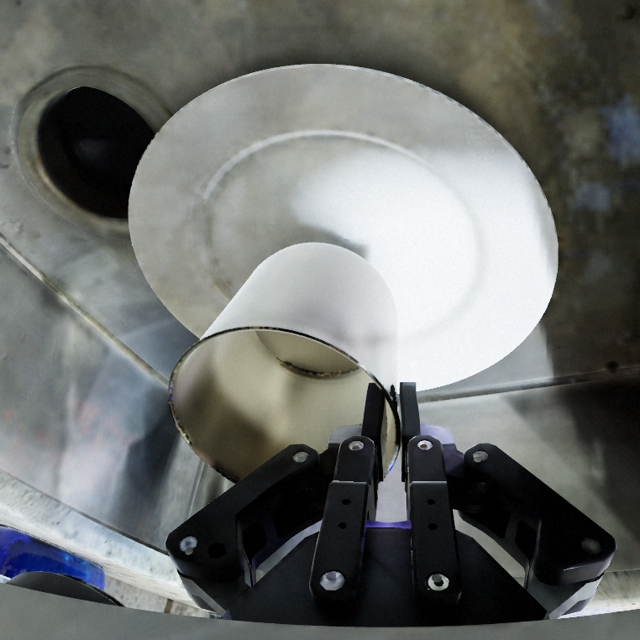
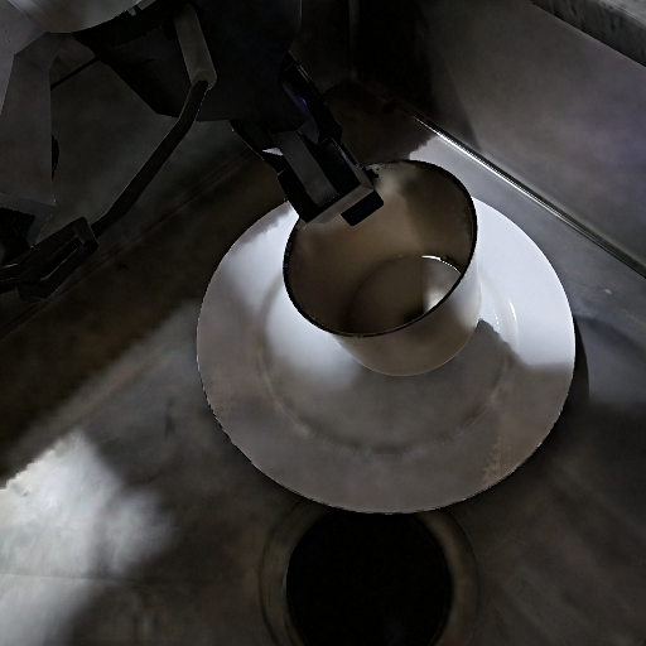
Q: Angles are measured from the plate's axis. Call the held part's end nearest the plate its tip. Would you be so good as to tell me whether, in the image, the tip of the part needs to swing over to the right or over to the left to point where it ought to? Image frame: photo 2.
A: It needs to swing 16° over to the left.

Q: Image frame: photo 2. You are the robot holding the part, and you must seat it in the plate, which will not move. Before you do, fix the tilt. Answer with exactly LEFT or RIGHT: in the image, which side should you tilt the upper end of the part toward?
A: RIGHT

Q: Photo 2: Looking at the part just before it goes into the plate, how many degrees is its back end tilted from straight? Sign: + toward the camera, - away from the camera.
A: +4°

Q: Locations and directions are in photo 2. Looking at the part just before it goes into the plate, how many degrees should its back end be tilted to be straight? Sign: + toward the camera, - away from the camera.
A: -4°

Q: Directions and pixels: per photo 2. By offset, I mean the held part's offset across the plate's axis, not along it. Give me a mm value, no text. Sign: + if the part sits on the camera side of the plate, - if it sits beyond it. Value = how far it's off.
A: -2.6

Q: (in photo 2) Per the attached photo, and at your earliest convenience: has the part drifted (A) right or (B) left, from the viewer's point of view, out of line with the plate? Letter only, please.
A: A
